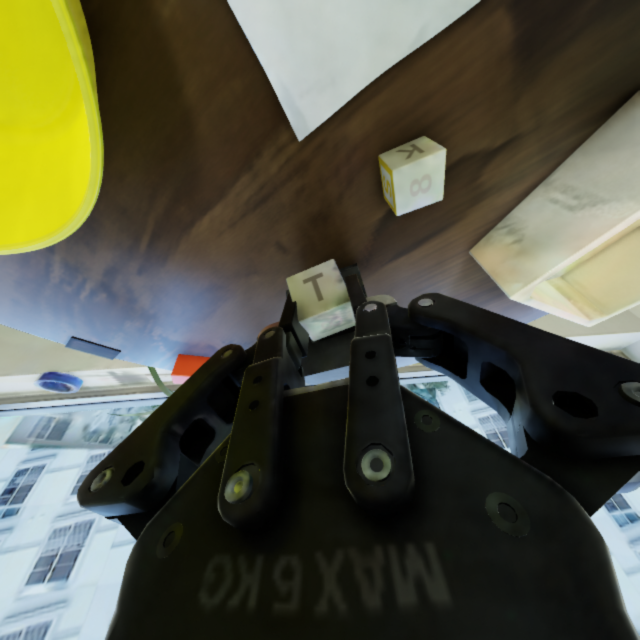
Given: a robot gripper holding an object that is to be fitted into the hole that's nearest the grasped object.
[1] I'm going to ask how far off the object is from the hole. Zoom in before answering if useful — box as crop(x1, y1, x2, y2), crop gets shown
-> crop(280, 270, 410, 400)
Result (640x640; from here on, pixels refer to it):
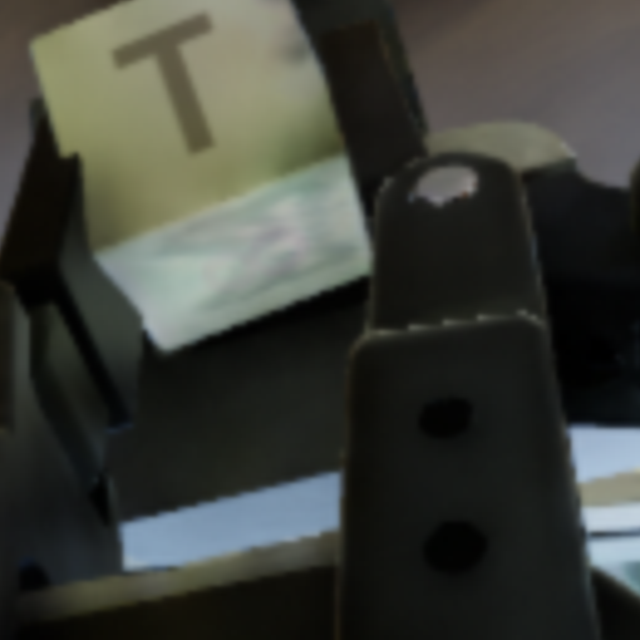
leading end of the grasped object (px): (236, 215)
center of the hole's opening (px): (255, 210)
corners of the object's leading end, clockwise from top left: (104, 166), (304, 86), (385, 270), (162, 356)
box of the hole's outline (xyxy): [123, 67, 411, 361]
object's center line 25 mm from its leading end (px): (188, 114)
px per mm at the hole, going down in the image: 6.5
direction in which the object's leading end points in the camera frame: [0.25, 0.43, 0.87]
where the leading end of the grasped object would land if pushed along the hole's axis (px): (249, 233)
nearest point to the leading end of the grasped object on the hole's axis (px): (243, 191)
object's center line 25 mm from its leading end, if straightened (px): (171, 123)

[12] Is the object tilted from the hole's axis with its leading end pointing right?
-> no

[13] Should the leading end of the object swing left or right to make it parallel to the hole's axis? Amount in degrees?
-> right, 5 degrees

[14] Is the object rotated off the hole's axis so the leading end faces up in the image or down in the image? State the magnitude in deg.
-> down, 2 degrees

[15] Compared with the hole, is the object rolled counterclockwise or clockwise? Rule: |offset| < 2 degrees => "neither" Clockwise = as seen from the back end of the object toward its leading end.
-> counterclockwise

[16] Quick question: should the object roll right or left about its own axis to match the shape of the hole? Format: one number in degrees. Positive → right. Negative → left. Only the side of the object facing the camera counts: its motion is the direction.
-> -8

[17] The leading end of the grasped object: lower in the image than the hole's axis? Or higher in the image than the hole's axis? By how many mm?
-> lower, 3.4 mm

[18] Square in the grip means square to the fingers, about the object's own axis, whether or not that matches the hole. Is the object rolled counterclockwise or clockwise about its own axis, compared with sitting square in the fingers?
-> counterclockwise
